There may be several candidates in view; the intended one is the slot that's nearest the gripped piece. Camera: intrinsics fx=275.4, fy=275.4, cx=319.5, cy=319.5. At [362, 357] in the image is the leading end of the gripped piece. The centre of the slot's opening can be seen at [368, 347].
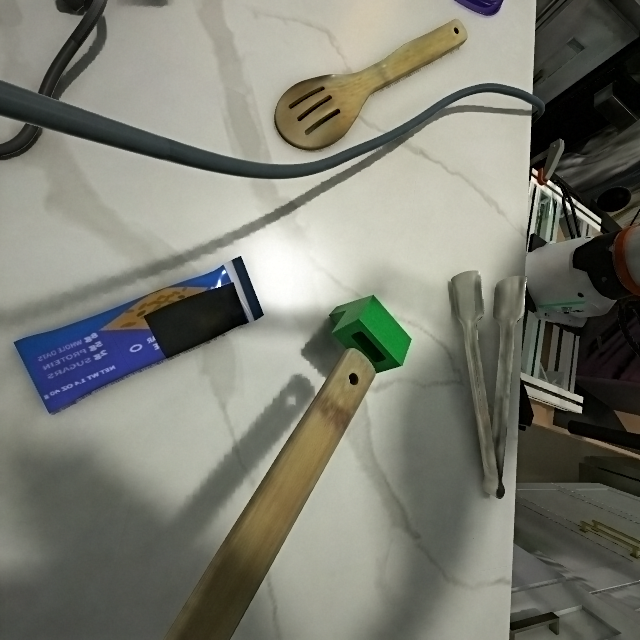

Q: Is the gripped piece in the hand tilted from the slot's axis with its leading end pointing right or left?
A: Right
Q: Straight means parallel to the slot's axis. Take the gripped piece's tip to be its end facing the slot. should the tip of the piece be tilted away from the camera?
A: yes
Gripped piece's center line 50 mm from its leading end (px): [323, 422]
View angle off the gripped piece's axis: 56°
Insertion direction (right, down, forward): [0.45, -0.60, 0.66]
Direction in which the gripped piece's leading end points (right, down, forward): [0.51, -0.63, 0.58]
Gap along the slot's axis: 11 mm
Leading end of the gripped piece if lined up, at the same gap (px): [363, 358]
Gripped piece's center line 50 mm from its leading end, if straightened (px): [330, 421]
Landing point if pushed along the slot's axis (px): [367, 346]
